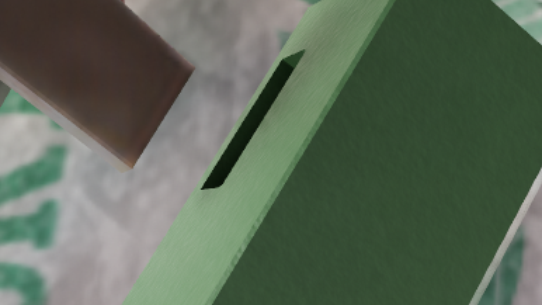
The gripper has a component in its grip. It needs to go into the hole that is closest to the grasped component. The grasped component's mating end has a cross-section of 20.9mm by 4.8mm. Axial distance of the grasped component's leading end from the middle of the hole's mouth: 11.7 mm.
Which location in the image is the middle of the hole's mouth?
[253, 119]

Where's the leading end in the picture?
[161, 120]

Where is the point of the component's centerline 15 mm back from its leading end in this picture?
[86, 59]

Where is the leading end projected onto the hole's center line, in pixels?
[194, 76]

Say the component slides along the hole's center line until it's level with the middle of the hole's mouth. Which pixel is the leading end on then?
[219, 161]

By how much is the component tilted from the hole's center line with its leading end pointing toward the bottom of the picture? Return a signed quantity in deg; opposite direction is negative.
4

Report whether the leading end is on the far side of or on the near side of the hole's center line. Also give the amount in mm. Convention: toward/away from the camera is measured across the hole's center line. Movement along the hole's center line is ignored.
2 mm to the far side

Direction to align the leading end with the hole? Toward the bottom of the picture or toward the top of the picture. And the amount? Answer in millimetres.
9 mm up

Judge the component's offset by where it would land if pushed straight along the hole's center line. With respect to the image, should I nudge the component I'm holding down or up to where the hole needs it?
up

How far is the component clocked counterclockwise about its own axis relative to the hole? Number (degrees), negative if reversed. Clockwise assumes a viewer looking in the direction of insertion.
10

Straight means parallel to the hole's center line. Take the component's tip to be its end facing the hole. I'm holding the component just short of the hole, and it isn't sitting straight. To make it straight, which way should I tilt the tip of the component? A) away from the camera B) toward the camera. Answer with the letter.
B
